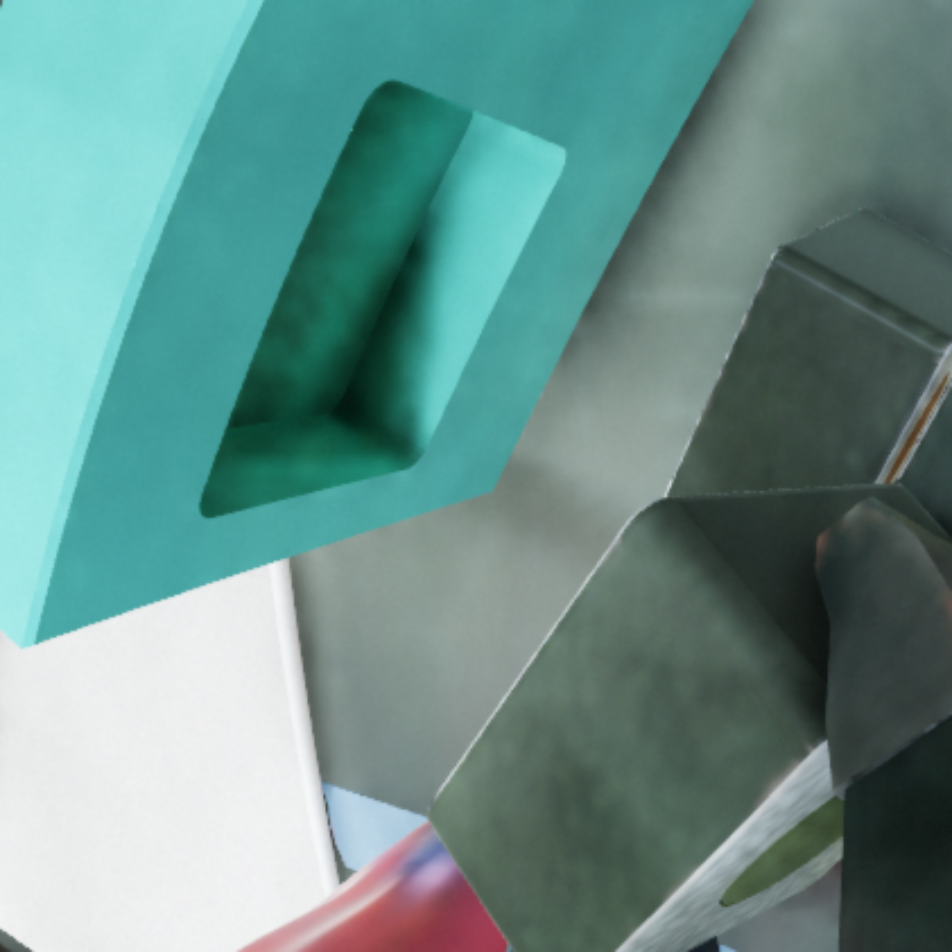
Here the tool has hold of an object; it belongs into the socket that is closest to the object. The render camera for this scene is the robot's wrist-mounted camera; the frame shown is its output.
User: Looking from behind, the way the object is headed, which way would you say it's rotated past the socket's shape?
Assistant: Counterclockwise.
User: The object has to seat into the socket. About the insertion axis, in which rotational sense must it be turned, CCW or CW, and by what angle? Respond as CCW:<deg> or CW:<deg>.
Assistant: CW:9
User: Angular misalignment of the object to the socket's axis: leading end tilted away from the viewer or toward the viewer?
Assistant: away
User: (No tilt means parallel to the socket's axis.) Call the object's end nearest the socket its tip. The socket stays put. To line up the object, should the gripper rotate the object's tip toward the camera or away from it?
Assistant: Rotate the tip 17° toward the camera.
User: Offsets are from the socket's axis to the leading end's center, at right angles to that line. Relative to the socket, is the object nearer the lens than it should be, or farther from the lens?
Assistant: Nearer
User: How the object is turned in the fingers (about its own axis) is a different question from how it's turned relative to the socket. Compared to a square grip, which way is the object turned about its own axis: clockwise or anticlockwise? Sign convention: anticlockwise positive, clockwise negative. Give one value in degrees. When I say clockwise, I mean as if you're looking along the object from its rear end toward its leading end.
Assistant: -1
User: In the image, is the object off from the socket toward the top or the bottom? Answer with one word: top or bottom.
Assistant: bottom
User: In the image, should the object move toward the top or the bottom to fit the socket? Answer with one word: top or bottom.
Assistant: top
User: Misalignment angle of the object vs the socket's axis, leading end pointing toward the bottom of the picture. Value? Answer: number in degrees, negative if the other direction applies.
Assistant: -18
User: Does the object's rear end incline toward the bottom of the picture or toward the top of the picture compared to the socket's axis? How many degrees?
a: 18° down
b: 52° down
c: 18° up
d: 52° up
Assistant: a
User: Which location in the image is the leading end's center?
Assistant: (668, 634)
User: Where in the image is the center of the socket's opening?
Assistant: (399, 309)
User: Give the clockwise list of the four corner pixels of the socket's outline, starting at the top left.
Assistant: (379, 74), (574, 149), (418, 466), (190, 523)
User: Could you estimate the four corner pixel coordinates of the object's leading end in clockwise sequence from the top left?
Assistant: (634, 477), (906, 475), (689, 728), (409, 806)
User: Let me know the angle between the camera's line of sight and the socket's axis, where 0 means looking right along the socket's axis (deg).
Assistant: 63
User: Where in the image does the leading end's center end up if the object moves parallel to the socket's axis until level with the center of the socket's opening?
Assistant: (326, 414)
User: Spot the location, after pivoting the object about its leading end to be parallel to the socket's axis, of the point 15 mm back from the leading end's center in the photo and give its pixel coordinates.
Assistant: (820, 728)
